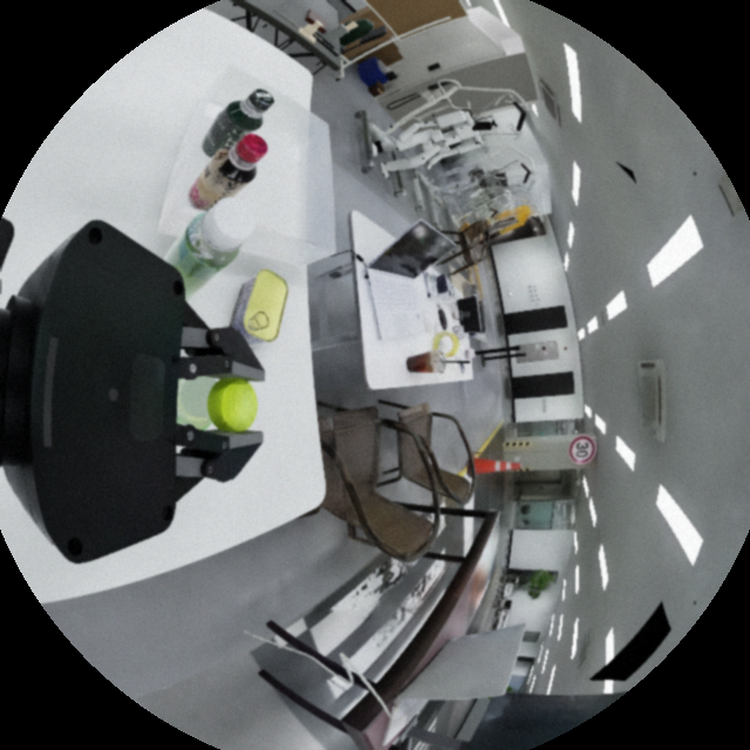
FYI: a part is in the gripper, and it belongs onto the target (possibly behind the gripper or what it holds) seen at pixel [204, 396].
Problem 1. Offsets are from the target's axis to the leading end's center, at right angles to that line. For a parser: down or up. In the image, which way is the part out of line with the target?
down
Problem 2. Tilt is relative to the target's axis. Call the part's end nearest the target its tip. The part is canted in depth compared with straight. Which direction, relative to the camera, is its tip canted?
Toward the camera
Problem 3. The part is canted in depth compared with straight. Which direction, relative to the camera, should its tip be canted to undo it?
Away from the camera
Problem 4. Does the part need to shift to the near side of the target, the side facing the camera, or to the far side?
near
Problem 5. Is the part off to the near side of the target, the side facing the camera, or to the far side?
far
